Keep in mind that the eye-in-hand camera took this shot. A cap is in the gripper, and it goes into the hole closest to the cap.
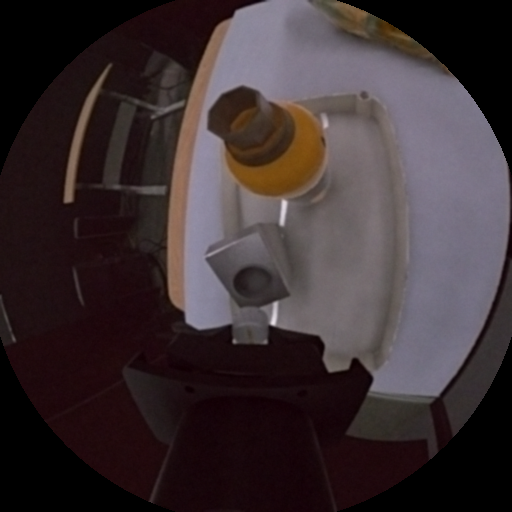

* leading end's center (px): (250, 318)
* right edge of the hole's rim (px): (273, 283)
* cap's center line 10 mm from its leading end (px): (250, 327)
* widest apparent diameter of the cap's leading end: 35 px
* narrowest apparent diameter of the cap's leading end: 23 px
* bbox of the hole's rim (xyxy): [233, 266, 273, 298]
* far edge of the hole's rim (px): (253, 298)
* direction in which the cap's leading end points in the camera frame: [0.00, -0.46, 0.89]
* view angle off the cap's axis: 47°
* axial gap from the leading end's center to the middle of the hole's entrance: 22.4 mm
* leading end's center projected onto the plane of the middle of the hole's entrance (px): (250, 302)
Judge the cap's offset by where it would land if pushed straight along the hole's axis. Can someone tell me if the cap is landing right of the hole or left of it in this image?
It's landing left of it.
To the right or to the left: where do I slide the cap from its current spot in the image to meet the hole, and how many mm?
To the right, 2.4 mm
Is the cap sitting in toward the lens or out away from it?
out
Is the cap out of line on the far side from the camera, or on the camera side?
On the far side from the camera, 22.8 mm.
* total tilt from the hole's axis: 1°
